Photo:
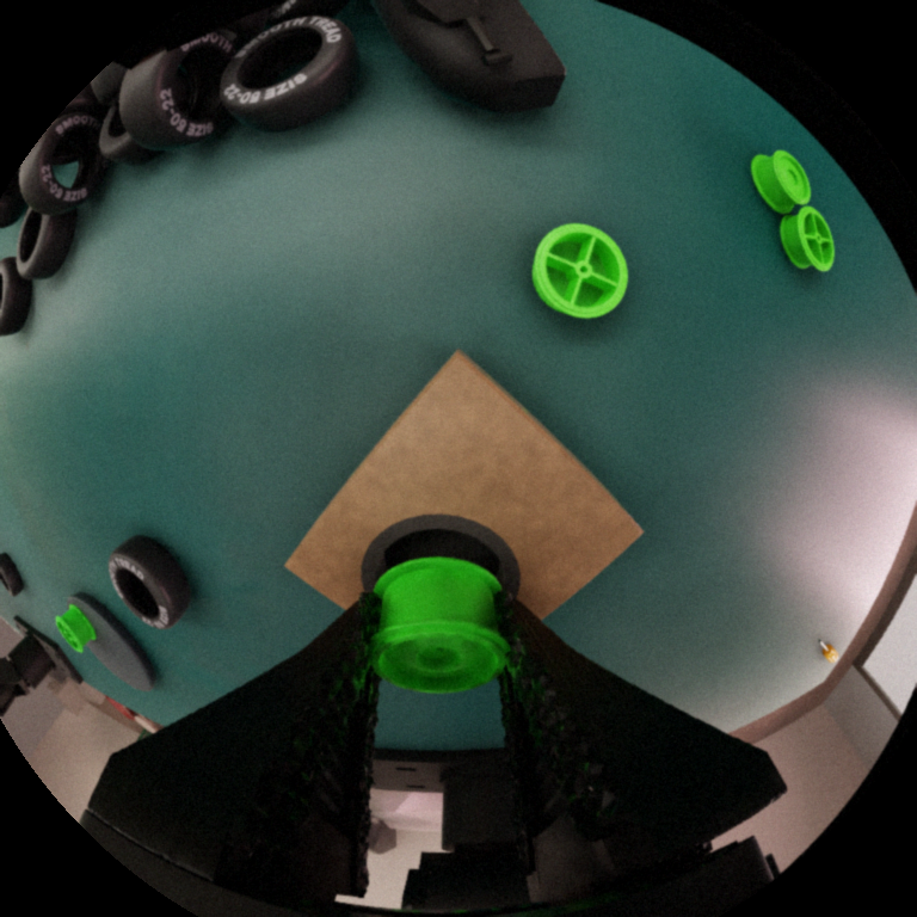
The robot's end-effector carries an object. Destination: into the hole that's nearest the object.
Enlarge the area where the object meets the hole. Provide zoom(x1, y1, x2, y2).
zoom(340, 520, 550, 730)
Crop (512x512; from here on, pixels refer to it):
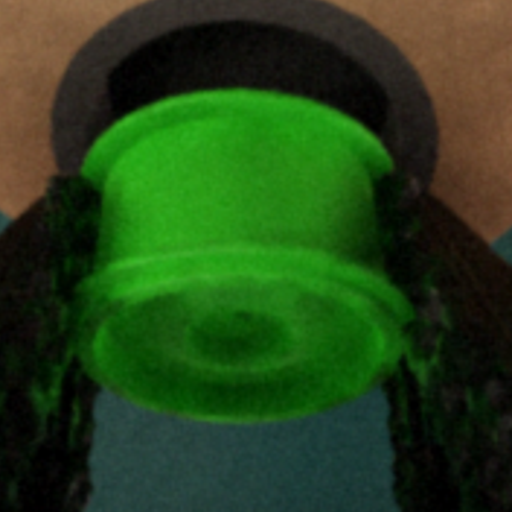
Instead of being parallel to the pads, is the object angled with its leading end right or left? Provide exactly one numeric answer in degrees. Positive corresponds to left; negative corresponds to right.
0
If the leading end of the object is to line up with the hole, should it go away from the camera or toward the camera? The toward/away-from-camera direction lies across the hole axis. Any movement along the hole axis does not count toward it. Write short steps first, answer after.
Leading end at (237, 187), hole at (242, 156)
Gap along the axis ≈ 4.5 mm
Pushed straight in, it lands at (240, 162)
Its miss has a component of 6.1 px away from the camera
Scale that way ≈ 6.72 px/mm
Offset = 6.1 / 6.72 = 0.9 mm
Answer: Toward
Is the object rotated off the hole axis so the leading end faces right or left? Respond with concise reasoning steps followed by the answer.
Leading end at (237, 187)
20 mm back along its center line: (239, 345)
If it were straight, that would be at (226, 323)
The difference has a component of 14.9 px right
At about 10.68 px/mm, that's 14.9 / 10.68 = 1.4 mm
Its back end leans asin(1.4 / 20) = 4° that way, so its leading end points left
Answer: Left
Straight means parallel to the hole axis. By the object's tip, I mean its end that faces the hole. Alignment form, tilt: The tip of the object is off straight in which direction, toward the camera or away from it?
The tip is off straight by 10° toward the camera.
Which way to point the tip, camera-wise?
Away from the camera.
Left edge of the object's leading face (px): (83, 179)
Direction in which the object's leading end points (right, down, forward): [-0.05, -0.49, 0.87]
